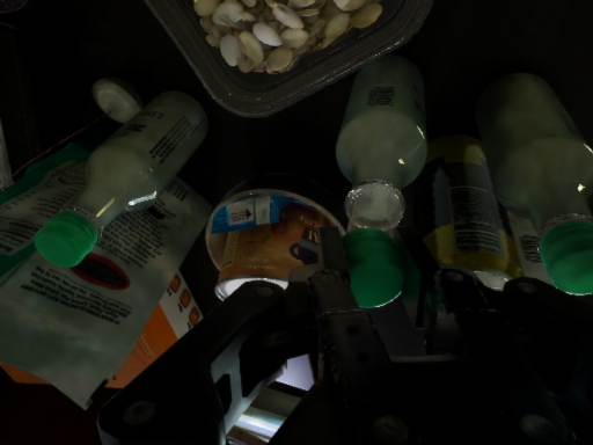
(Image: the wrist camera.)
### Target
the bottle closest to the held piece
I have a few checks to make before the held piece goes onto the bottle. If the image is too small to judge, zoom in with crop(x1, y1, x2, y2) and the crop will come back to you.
crop(300, 190, 420, 310)
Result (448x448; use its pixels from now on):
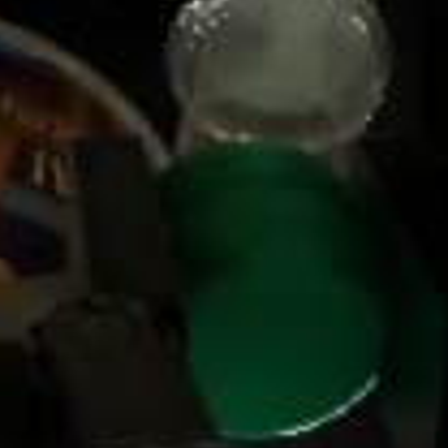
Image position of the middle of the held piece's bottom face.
[238, 235]
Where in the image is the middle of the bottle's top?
[267, 148]
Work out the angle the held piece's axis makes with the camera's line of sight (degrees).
39
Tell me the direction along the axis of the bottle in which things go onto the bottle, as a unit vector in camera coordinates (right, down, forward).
[0.20, -0.60, 0.77]
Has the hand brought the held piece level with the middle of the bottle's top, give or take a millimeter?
No
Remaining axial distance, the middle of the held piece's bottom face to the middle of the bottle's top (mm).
14.1 mm
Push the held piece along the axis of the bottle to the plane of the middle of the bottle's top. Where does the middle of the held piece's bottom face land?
[249, 153]
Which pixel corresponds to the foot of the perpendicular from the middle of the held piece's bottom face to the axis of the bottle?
[258, 231]
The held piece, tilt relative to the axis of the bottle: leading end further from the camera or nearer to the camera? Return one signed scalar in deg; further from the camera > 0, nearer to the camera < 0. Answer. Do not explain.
+4
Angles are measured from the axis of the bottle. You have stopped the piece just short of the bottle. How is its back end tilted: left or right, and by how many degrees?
Right, 13°
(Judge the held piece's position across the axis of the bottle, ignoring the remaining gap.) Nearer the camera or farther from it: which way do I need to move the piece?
Nearer the camera.
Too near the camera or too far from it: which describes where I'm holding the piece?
Too far from it.
